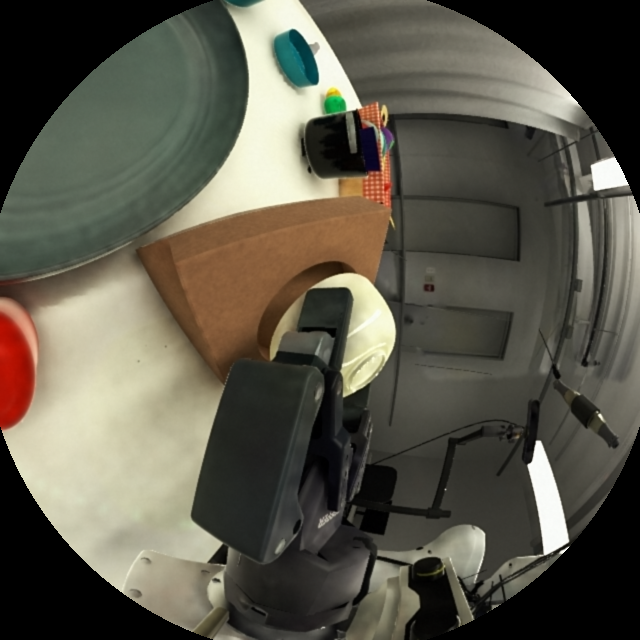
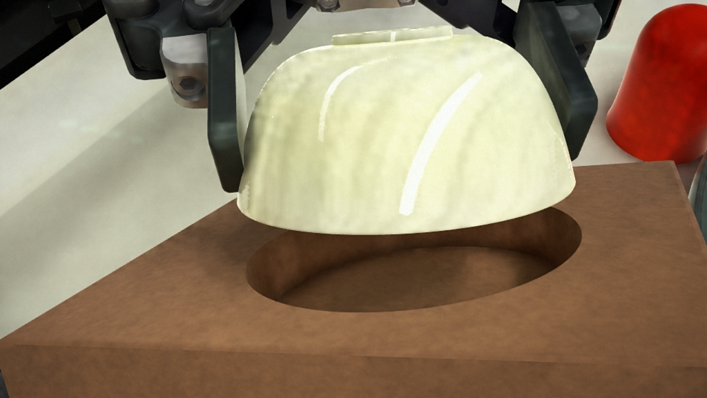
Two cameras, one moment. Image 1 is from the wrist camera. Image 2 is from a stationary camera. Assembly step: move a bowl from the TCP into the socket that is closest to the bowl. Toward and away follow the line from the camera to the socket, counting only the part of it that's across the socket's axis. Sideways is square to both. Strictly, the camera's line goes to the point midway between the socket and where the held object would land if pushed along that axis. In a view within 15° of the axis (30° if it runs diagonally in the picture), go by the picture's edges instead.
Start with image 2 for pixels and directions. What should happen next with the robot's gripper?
Tilt the bowl's tail end 4 degrees left, pivoting on its leading end. Then slide it straight in.
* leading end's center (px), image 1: (327, 331)
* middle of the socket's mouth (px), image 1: (314, 318)
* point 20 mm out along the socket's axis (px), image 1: (332, 337)
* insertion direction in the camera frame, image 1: [-0.59, -0.60, 0.53]
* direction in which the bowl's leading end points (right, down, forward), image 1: [-0.57, -0.57, 0.59]
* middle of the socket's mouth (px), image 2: (408, 242)
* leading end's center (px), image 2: (402, 187)
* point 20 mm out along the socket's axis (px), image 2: (397, 166)
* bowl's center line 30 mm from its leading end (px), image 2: (393, 65)
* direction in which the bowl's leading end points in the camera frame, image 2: [0.09, 0.97, 0.25]
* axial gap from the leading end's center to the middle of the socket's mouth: 14.7 mm
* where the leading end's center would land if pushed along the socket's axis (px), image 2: (409, 242)
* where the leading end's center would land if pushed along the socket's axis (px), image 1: (314, 317)
